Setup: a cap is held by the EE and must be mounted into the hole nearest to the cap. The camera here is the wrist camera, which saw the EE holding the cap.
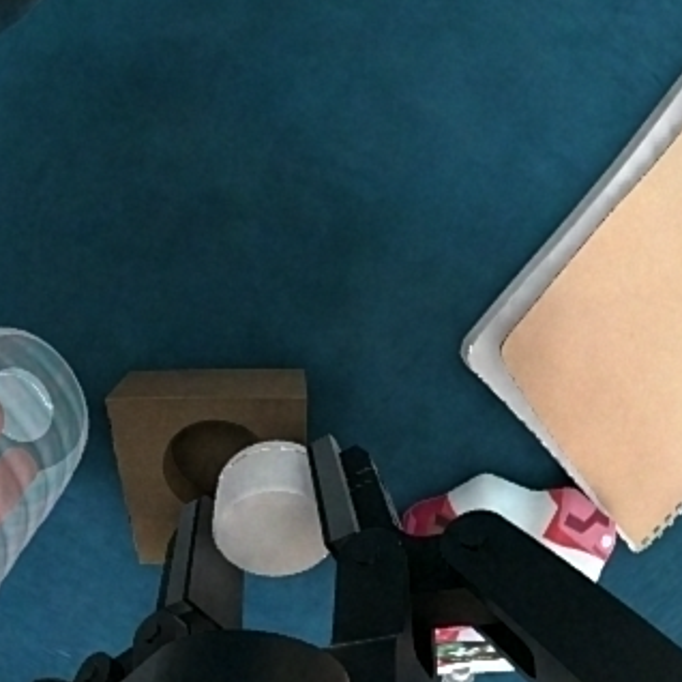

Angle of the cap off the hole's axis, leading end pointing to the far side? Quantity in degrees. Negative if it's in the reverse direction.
-5
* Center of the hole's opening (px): (217, 471)
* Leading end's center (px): (274, 488)
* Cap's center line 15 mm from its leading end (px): (276, 523)
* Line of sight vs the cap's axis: 38°
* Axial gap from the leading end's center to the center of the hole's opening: 5.7 mm
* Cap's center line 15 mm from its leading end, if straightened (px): (273, 519)
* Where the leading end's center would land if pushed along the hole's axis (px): (275, 477)
